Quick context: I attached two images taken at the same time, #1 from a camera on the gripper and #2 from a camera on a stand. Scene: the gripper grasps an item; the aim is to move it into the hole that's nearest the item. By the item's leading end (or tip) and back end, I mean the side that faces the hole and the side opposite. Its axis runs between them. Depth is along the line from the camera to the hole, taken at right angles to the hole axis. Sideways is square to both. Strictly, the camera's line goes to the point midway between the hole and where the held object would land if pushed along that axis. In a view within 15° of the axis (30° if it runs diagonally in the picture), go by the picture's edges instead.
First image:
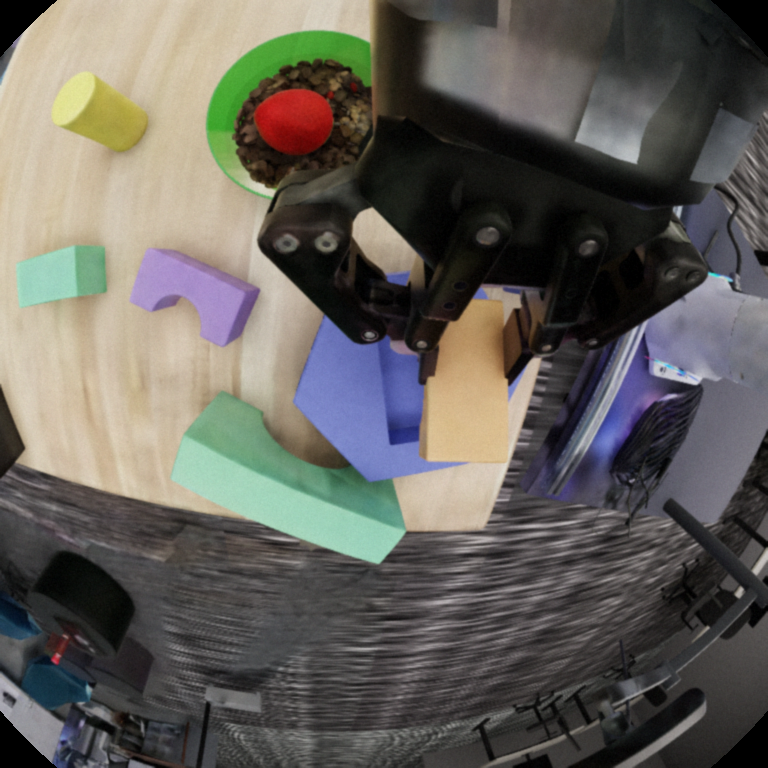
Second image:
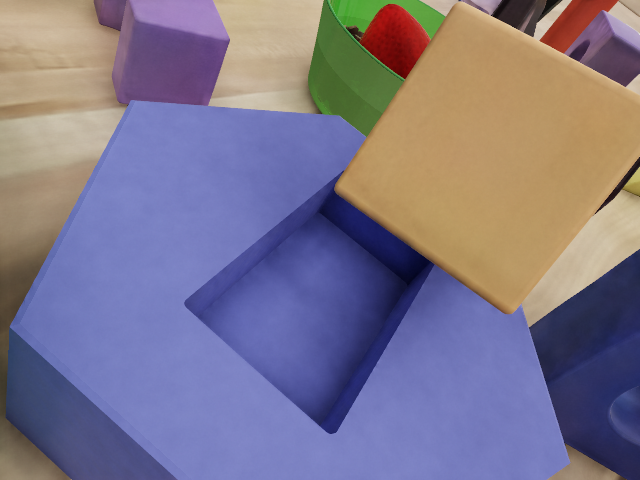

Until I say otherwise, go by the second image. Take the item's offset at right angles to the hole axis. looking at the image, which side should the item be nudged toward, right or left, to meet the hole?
left

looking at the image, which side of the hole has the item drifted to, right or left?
right

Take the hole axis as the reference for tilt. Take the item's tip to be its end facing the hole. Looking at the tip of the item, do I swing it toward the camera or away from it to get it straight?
Away

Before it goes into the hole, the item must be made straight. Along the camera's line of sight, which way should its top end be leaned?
Toward the camera
